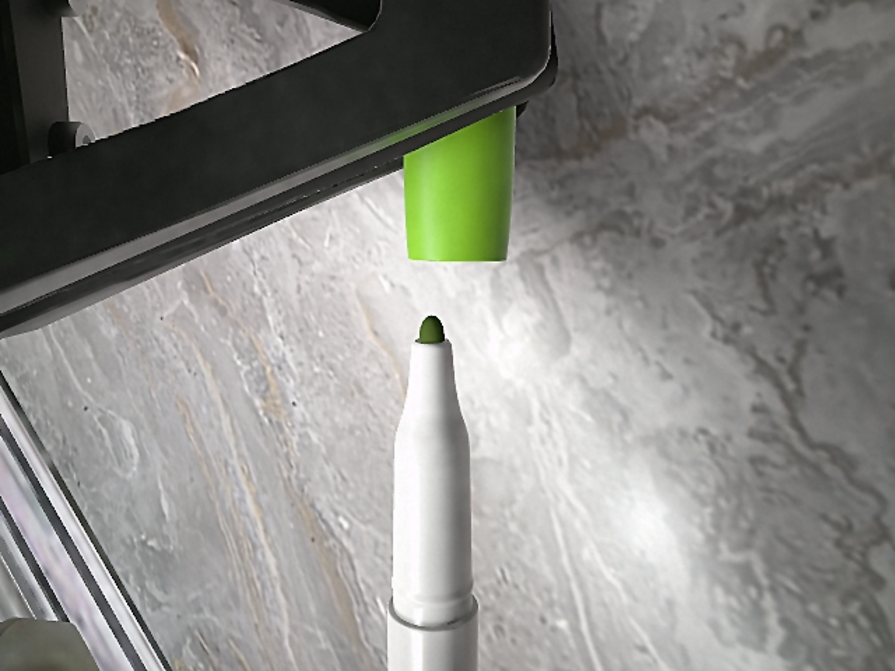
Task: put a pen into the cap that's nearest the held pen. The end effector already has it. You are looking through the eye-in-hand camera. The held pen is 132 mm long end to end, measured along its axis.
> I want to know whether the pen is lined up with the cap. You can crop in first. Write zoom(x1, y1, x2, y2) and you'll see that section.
zoom(200, 60, 660, 520)
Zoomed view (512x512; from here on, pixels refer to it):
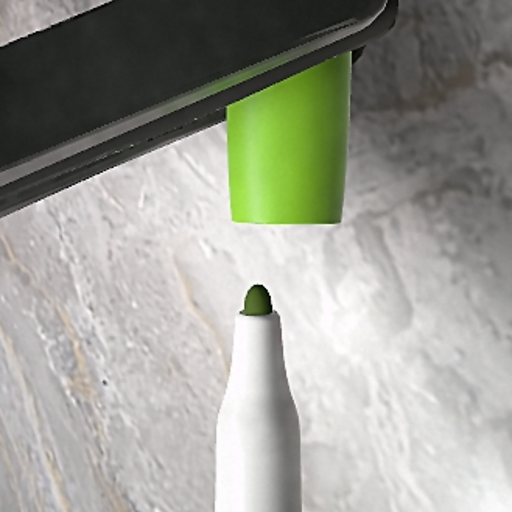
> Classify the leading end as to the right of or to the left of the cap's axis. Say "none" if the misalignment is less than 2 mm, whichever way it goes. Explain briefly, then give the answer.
Leading end at (257, 283), cap at (286, 222)
Gap along the axis ≈ 5.3 mm
Pushed straight in, it lands at (258, 224)
Its miss has a component of 27.8 px to the left
Scale that way ≈ 10.6 px/mm
Offset = 27.8 / 10.6 = 2.6 mm
Answer: Left
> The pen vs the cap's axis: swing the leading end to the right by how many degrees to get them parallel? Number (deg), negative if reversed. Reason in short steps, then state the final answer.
Leading end at (257, 283)
20 mm back along its center line: (258, 489)
If it were straight, that would be at (255, 496)
The difference has a component of 2.6 px to the right
At about 10.56 px/mm, that's 2.6 / 10.56 = 0.2 mm
Its rear end leans asin(0.2 / 20) = 1° that way, so its leading end points to the left
Answer: 1
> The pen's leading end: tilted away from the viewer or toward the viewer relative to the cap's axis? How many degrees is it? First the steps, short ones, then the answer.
Leading end at (257, 283)
20 mm back along its center line: (258, 489)
If it were straight, that would be at (255, 496)
The difference has a component of 6.2 px away from the viewer
At about 3.63 px/mm, that's 6.2 / 3.63 = 1.7 mm
Its rear end leans asin(1.7 / 20) = 5° that way, so its leading end points toward the viewer
Answer: Toward, 5 deg
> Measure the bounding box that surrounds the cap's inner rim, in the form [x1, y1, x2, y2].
[238, 220, 334, 223]
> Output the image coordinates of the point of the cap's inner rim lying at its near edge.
(287, 223)
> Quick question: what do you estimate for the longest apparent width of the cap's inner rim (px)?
97 px
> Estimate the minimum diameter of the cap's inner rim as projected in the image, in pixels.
3 px
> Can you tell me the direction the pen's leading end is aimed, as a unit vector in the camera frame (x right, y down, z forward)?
[0.00, -0.98, -0.22]
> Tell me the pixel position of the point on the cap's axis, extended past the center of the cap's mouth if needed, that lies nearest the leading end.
(285, 275)
